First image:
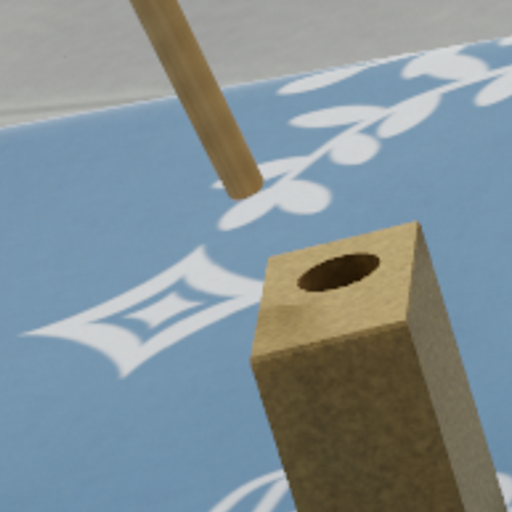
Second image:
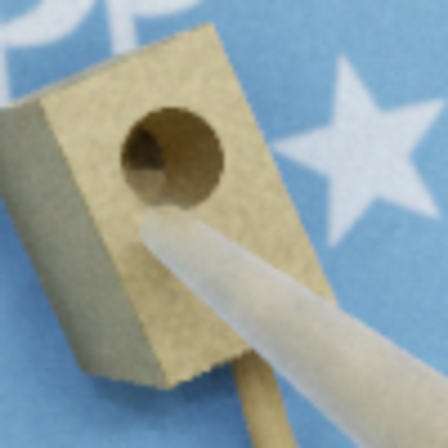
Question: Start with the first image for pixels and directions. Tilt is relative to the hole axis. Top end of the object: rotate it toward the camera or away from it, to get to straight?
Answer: Away
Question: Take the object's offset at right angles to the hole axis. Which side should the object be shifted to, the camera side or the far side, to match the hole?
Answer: The far side, 3.0 mm.
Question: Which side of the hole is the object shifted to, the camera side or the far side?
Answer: The camera side, 3.0 mm.
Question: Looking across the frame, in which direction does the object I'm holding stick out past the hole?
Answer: To the left.
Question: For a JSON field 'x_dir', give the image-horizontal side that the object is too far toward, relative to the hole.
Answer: left
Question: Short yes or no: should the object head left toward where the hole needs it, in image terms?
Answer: No
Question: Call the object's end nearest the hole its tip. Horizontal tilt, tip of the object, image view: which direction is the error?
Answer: Right
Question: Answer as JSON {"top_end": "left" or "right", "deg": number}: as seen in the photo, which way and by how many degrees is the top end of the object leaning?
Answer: {"top_end": "left", "deg": 8.3}
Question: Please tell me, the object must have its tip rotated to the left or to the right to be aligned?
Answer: To the left.
